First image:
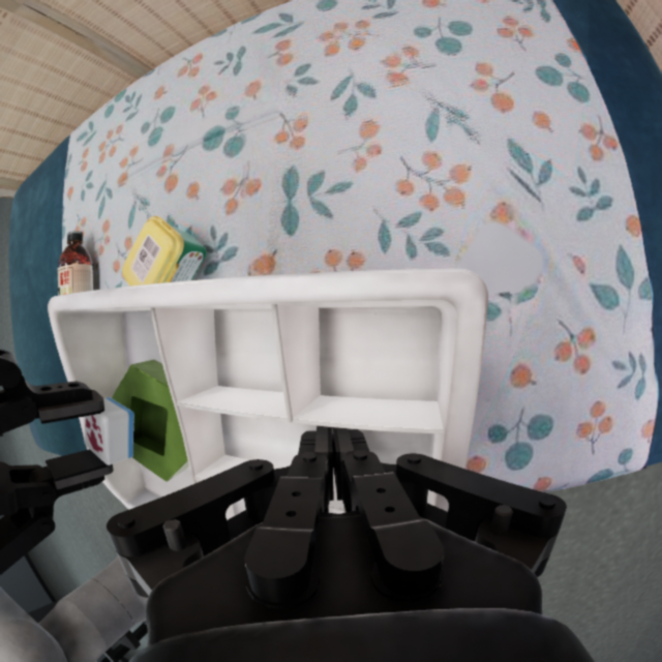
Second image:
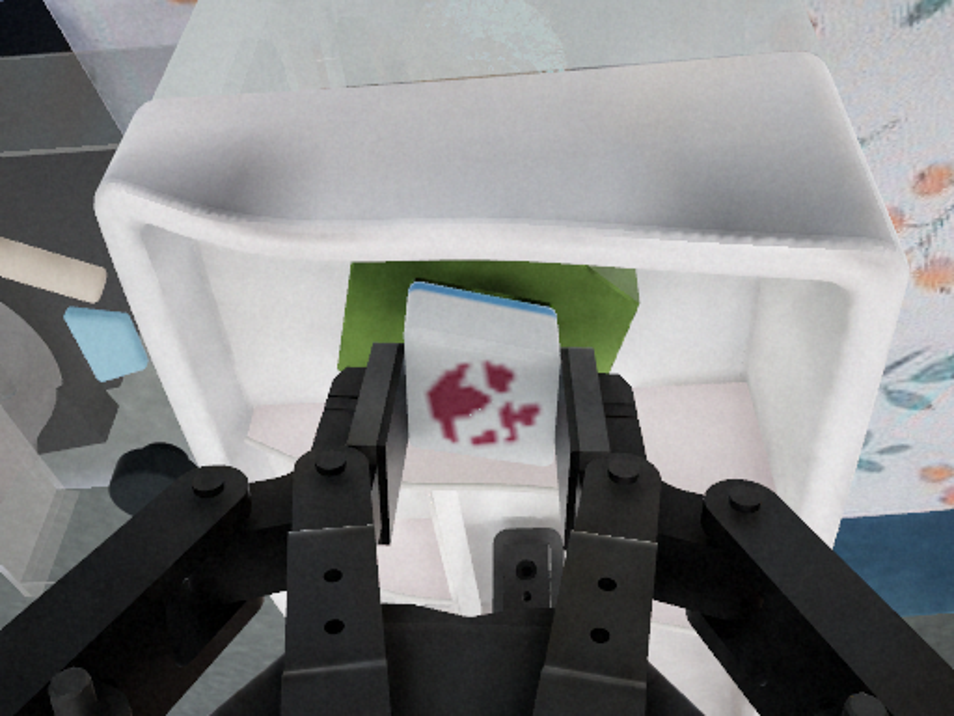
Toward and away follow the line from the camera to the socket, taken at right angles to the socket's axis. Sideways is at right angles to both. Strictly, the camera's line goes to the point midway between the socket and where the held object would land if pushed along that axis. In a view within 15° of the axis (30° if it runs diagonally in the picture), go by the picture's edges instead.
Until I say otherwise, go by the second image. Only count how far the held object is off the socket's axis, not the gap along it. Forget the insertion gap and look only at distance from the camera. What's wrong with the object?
Too close to the camera.
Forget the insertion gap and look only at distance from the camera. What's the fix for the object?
Move it away from the camera.
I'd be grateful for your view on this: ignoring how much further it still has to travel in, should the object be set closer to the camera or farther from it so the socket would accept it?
farther
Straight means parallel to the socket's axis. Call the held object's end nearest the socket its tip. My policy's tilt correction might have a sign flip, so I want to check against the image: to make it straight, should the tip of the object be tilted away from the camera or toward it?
The tip should be tilted toward the camera.
